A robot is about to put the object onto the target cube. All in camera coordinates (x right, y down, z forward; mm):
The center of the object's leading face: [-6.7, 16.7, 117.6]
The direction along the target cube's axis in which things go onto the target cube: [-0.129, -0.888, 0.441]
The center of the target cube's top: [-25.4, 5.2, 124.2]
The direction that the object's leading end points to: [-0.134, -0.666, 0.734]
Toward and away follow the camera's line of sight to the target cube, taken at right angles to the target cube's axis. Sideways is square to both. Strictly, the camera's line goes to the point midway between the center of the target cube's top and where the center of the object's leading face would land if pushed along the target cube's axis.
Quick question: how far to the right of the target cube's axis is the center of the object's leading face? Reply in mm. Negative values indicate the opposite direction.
+16.8
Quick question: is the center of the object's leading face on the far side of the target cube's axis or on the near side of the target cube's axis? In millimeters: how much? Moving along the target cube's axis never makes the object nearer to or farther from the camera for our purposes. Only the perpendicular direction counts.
Near side, 2.3 mm
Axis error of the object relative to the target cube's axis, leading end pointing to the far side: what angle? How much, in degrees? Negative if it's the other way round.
+21
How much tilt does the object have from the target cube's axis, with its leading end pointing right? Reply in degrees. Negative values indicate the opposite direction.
+1
